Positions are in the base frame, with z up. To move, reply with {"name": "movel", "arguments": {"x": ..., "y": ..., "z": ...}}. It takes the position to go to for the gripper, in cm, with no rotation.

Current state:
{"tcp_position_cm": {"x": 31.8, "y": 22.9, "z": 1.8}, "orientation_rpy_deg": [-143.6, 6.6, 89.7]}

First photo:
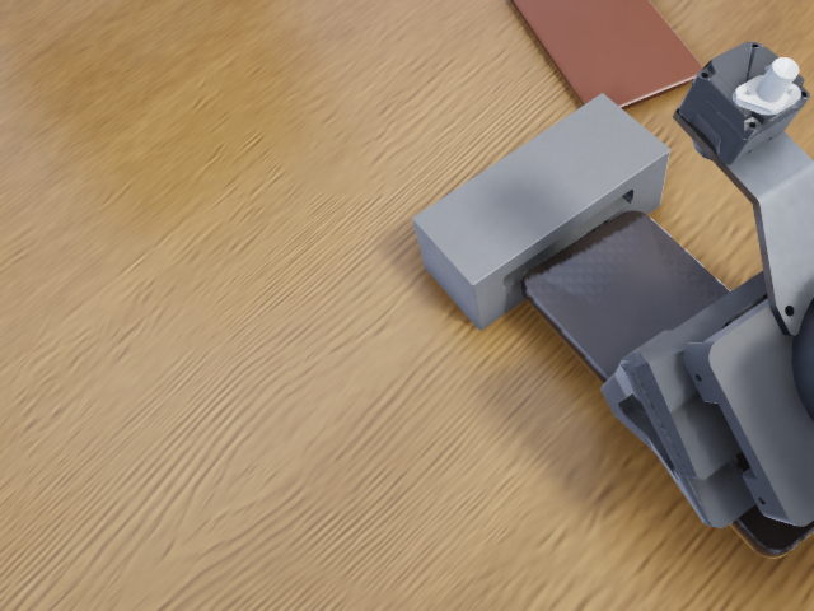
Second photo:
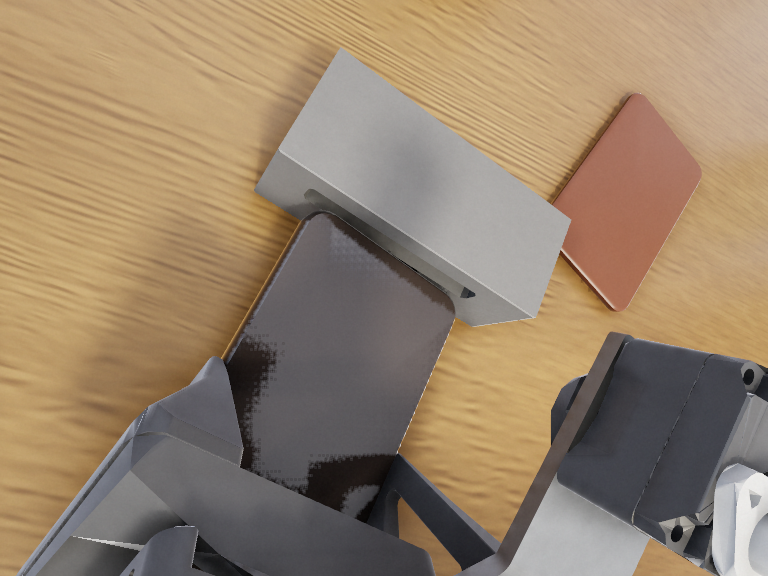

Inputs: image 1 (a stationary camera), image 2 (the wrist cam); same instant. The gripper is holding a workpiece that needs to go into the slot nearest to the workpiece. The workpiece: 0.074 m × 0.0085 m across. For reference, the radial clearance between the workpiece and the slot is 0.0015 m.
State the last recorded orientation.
[-143.6, 6.6, 89.7]
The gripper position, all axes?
{"x": 31.8, "y": 22.9, "z": 1.8}
